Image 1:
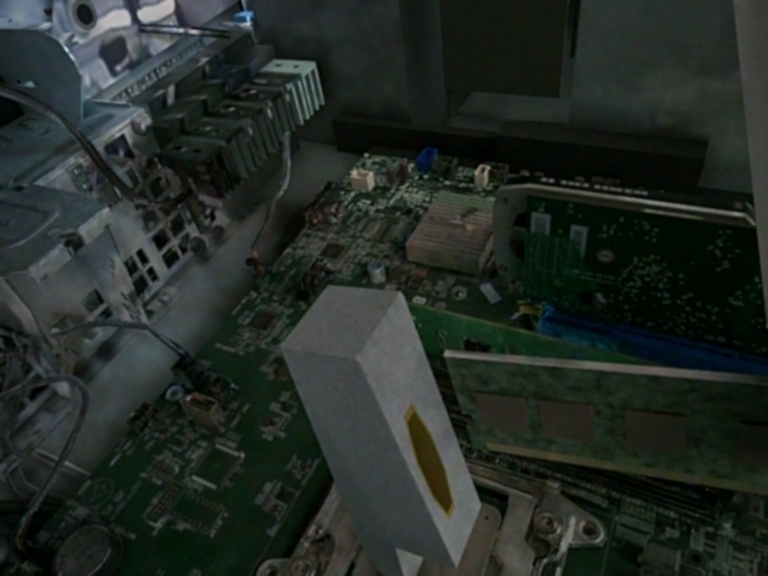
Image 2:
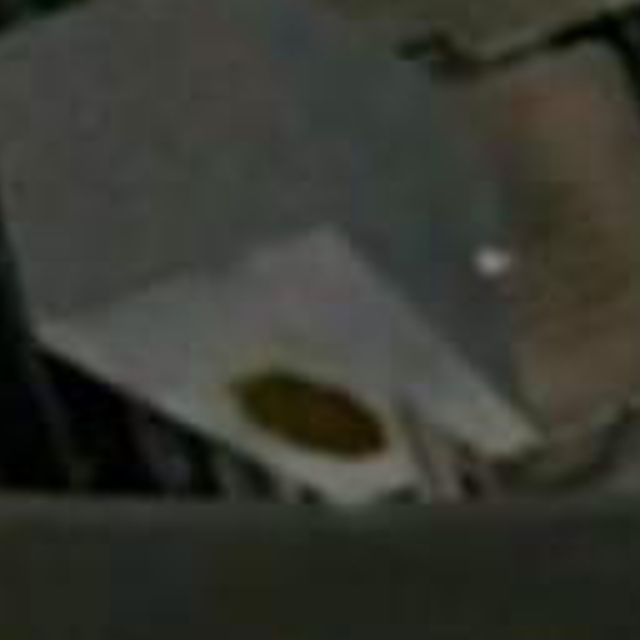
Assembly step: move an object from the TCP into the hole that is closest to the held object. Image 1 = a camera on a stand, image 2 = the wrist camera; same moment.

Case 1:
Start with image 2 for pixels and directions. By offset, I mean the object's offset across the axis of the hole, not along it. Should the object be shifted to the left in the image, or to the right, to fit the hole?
It should be shifted to the left.

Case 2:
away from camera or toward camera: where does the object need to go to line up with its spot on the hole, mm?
away from camera, 13.9 mm

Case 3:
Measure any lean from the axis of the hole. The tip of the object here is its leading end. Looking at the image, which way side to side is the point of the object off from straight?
Left
